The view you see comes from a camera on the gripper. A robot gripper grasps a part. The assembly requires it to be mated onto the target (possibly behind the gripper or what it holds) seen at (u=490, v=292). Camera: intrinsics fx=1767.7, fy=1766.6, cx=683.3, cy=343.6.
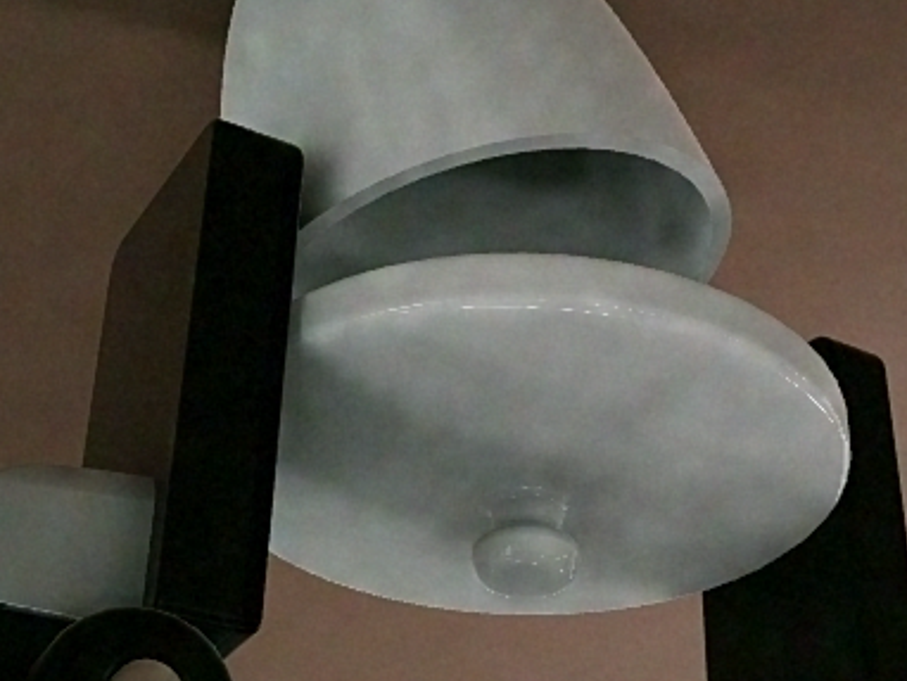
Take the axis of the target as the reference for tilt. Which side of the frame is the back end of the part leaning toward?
Left

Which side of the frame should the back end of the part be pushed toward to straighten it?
Right

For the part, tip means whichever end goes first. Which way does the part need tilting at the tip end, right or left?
Left

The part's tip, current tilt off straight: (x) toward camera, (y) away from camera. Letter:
y
